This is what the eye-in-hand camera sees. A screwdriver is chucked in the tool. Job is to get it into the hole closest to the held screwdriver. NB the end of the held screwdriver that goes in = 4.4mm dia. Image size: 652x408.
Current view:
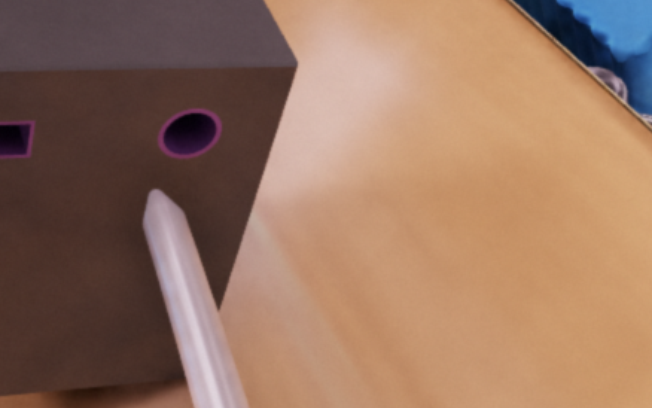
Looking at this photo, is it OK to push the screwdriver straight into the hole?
Not yet. Swing the screwdriver's rear end 8° to the far side, pivoting on its leading end. Shift the screwdriver 5.9 mm right and 4.2 mm to the far side. Then push it straight in.
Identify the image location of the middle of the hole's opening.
(190, 134)
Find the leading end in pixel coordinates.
(155, 195)
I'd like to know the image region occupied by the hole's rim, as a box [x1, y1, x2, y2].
[163, 113, 216, 154]
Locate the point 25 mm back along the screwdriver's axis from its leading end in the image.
(208, 367)
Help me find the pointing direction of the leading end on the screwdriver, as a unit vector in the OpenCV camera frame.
[-0.17, -0.60, 0.78]
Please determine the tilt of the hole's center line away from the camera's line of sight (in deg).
45°
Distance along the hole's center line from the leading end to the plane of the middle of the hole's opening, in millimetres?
10.7 mm
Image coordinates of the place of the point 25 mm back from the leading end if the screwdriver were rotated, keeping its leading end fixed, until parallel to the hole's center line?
(226, 387)
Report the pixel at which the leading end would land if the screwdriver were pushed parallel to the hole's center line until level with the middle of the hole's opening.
(131, 128)
